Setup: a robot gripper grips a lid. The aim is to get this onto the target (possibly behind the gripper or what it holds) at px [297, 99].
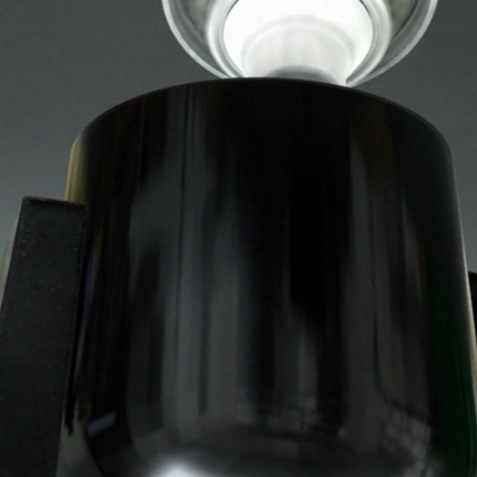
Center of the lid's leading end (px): [259, 178]
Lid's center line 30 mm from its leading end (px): [256, 400]
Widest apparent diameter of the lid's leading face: 382 px
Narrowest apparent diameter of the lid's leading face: 167 px
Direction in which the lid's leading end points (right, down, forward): [0.04, -0.88, 0.48]
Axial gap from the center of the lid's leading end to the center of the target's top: 0.0188 m
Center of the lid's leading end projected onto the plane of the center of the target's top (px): [263, 83]
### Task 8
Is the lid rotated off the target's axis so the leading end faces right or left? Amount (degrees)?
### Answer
Left, 1°
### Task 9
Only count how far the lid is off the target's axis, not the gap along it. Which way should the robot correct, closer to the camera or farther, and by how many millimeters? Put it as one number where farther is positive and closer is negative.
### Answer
+3.6 mm
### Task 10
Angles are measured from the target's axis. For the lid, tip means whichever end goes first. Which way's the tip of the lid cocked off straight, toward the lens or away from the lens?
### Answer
Toward
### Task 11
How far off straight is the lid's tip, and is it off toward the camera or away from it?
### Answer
12°, toward the camera
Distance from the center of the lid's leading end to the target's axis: 0.0066 m
